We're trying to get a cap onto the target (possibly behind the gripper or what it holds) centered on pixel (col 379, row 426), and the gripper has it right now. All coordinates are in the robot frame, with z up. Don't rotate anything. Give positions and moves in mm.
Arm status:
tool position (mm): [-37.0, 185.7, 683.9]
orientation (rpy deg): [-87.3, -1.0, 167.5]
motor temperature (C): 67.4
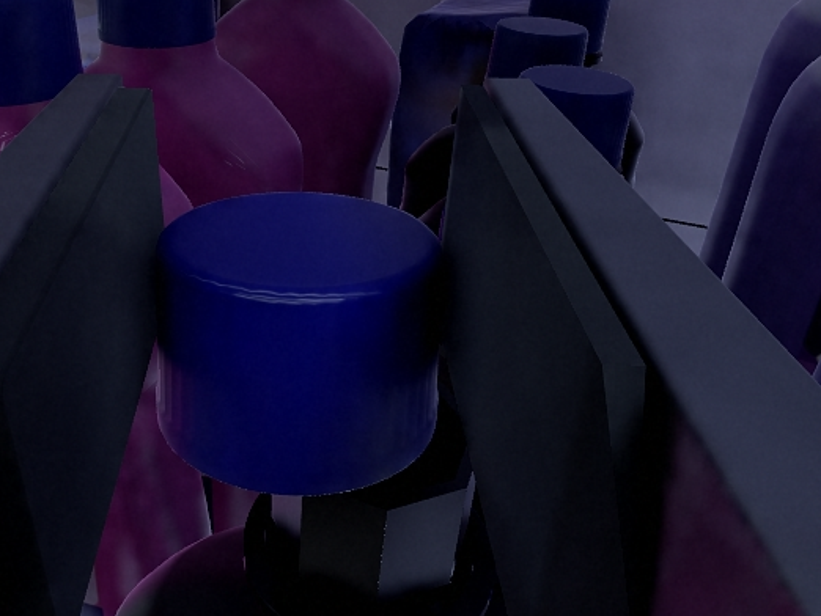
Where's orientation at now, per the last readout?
[-87.3, -1.0, 167.5]
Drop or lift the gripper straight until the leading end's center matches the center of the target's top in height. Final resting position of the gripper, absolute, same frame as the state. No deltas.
[-37.0, 185.7, 678.4]
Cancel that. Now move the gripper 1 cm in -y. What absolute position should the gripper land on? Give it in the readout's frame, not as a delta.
[-37.0, 175.7, 683.9]
